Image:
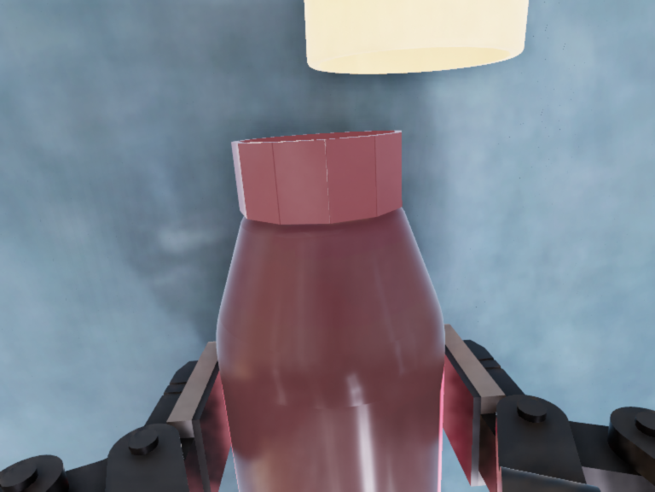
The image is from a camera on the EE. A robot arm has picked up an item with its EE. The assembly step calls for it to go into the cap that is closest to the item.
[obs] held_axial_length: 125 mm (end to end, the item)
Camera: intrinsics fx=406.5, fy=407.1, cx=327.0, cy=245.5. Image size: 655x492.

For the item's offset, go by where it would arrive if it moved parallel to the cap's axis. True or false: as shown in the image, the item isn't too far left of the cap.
False
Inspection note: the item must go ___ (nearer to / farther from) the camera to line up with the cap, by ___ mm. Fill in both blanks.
Farther from, 2.2 mm
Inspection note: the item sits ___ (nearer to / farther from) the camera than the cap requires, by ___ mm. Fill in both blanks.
Nearer to, 2.2 mm
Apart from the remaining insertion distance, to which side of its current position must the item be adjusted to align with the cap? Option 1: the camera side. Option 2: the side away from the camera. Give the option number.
2
